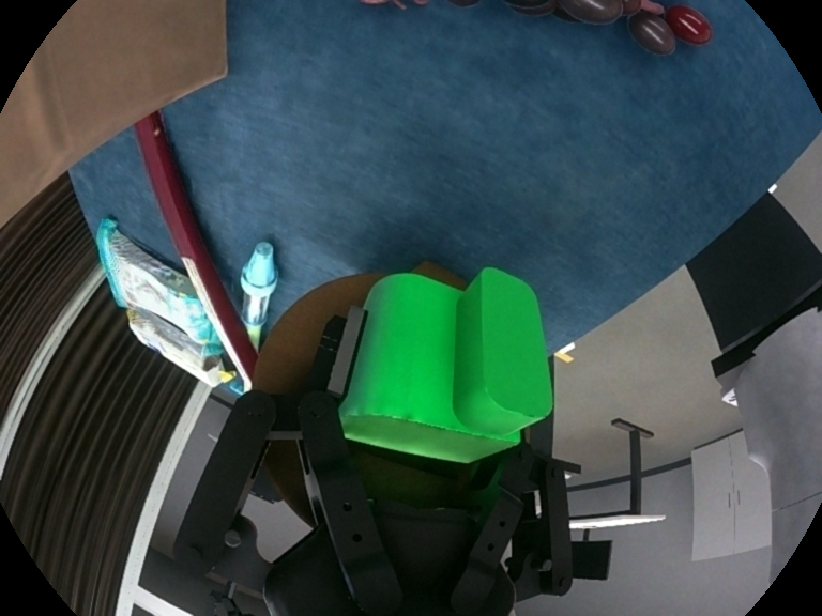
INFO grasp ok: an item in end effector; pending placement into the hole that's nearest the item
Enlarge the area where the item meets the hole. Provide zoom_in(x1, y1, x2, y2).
zoom_in(180, 220, 520, 560)
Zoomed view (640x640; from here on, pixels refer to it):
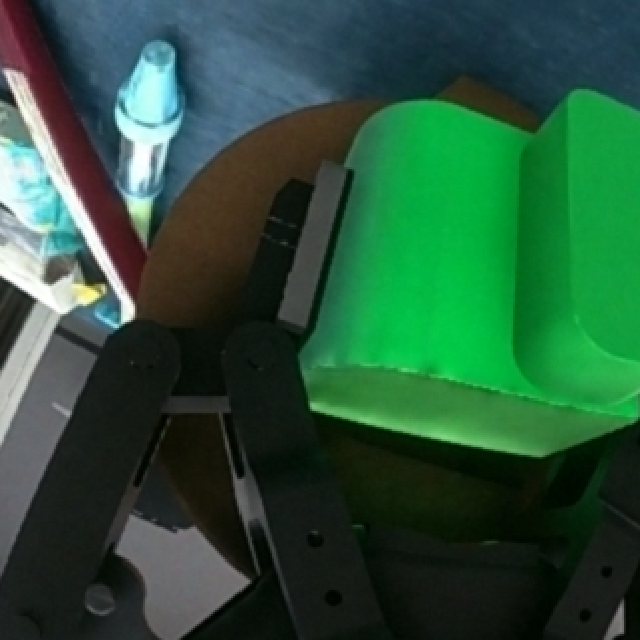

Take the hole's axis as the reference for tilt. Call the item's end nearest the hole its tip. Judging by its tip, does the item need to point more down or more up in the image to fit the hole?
up

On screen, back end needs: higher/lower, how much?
Lower, 4.7°

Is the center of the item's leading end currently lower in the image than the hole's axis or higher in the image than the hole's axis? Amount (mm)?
higher, 4 mm

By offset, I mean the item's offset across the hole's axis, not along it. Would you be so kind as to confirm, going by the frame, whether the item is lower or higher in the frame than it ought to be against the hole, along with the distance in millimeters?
Higher, 4 mm

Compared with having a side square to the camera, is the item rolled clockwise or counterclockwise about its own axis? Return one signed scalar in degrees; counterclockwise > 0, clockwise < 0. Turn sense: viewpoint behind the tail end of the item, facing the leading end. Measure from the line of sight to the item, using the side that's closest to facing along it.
32.8

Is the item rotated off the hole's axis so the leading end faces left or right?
right

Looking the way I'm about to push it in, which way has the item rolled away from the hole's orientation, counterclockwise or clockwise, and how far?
Counterclockwise, 5.5°.

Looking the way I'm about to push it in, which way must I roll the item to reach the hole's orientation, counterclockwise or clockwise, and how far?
Clockwise, 5.5°.

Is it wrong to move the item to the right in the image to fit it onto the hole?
No
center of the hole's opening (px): (441, 340)
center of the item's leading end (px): (434, 313)
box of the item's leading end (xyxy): [280, 174, 546, 457]
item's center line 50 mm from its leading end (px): (539, 204)
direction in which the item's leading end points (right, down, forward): [-0.37, 0.57, 0.73]
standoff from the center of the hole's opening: 7 mm
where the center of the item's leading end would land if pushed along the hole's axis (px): (422, 321)
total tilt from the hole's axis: 5.2 degrees
